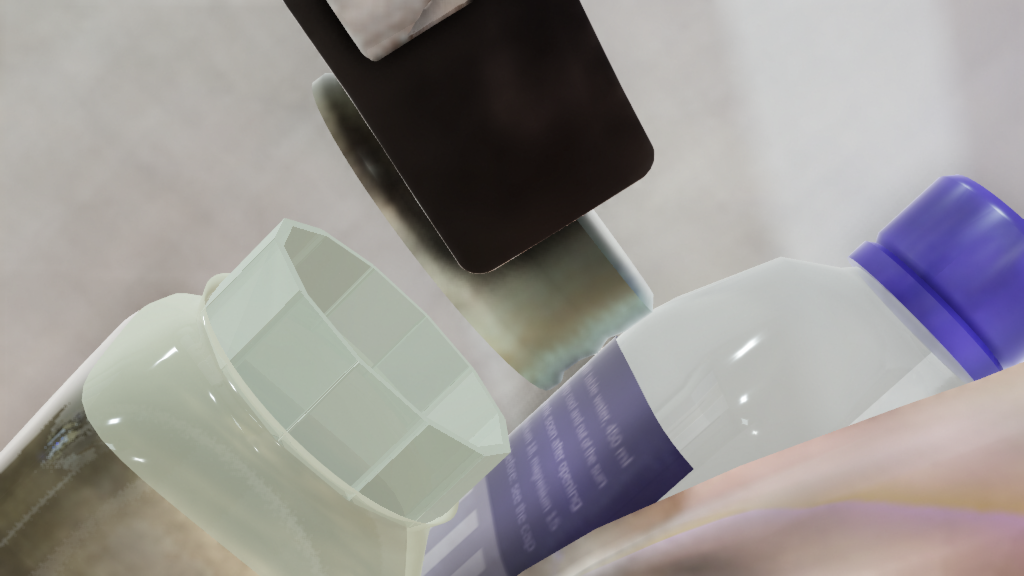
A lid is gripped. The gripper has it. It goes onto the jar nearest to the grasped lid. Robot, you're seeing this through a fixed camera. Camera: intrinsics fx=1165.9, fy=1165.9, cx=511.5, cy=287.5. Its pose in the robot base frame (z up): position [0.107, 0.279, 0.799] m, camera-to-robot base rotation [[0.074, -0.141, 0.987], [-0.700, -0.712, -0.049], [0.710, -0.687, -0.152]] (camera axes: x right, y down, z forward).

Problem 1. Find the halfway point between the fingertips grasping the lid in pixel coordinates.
(487, 136)
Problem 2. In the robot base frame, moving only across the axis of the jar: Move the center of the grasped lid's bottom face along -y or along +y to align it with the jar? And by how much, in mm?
-y, 5.2 mm
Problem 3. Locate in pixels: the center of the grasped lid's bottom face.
(435, 236)
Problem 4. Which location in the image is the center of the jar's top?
(397, 334)
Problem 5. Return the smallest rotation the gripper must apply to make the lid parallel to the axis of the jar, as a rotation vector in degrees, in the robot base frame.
[-8, -2, 0]
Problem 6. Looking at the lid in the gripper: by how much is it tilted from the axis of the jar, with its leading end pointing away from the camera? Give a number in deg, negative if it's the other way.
-1
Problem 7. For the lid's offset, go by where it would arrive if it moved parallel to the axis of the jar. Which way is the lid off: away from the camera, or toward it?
toward
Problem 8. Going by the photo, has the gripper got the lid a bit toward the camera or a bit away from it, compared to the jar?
A bit toward the camera, 1.5 mm.
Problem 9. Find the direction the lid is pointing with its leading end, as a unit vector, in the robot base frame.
[-0.03, 0.13, -0.99]
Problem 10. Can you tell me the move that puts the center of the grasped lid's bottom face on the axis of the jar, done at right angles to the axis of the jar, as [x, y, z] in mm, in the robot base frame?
[1.5, -5.2, 0.0]
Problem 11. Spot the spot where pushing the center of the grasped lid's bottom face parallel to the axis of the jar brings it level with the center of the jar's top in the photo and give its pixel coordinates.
(365, 306)
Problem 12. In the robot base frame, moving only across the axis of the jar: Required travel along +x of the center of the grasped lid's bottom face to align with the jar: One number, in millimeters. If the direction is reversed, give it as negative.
1.5
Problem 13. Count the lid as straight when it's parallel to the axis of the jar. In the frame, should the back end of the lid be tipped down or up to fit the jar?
up
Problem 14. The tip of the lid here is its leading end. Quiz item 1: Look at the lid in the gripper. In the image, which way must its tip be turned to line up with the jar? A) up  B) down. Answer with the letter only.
B
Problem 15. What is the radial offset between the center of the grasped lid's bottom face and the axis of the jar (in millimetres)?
5.4 mm
